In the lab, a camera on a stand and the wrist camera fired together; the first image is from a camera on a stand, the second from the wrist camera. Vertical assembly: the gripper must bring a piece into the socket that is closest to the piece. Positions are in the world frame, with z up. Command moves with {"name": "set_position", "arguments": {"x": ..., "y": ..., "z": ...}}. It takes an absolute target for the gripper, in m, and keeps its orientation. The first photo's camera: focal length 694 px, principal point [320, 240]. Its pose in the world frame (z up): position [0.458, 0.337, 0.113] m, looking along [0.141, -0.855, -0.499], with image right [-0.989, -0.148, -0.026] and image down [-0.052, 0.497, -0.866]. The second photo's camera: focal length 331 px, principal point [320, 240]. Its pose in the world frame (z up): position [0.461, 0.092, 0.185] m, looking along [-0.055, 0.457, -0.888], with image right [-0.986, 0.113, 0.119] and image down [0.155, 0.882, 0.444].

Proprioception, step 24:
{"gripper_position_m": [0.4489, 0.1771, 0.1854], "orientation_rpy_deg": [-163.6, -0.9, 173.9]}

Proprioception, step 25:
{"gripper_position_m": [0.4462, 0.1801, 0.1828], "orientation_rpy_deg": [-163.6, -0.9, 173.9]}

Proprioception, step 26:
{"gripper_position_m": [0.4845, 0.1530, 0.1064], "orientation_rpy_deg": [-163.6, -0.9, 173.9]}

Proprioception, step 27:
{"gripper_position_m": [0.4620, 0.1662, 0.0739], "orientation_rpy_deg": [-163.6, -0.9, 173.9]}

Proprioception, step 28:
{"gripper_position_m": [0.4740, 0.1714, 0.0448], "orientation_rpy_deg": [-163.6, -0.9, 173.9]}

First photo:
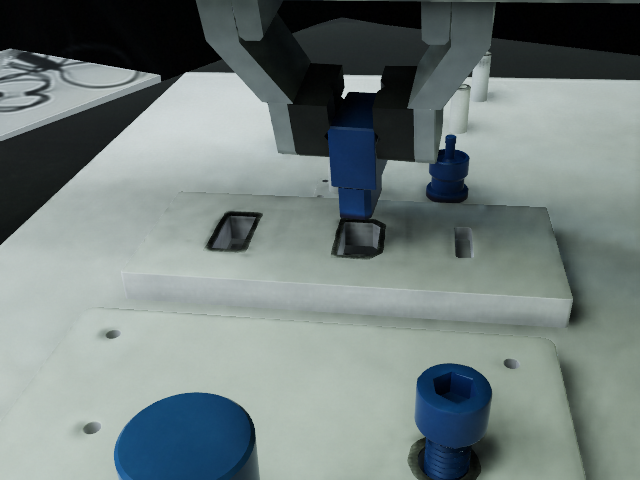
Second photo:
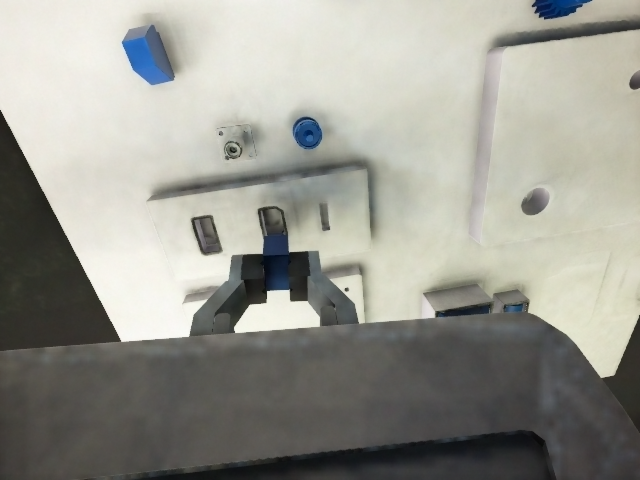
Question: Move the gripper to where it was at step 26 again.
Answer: {"name": "set_position", "arguments": {"x": 0.4845, "y": 0.1530, "z": 0.1064}}
